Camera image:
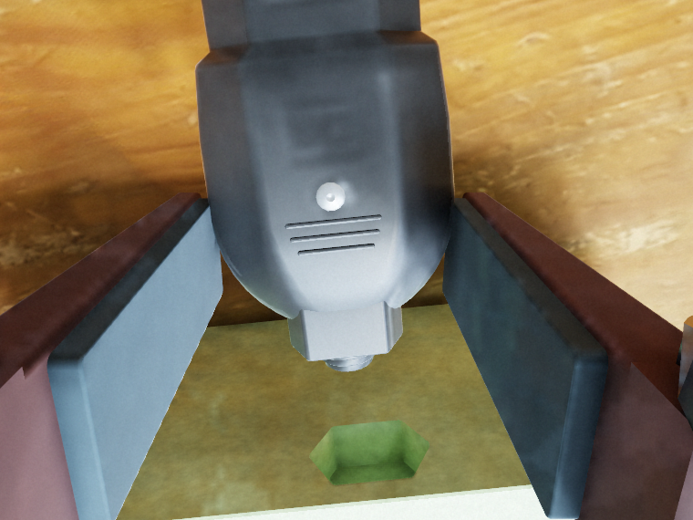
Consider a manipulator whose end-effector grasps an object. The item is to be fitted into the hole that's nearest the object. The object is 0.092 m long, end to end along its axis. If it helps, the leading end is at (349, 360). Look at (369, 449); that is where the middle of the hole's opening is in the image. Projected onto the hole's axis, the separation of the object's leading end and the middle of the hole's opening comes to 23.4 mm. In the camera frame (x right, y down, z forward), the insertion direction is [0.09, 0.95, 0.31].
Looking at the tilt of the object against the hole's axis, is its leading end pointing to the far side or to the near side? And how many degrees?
0°
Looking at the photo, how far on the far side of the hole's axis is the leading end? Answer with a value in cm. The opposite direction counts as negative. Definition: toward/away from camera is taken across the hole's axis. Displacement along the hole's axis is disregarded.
-0.2
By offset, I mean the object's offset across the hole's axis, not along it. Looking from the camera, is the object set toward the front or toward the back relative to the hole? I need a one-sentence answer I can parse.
It is set toward the front.
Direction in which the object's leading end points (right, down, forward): [0.10, 0.94, 0.31]
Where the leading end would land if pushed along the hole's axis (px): (359, 456)
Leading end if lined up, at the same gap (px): (360, 354)
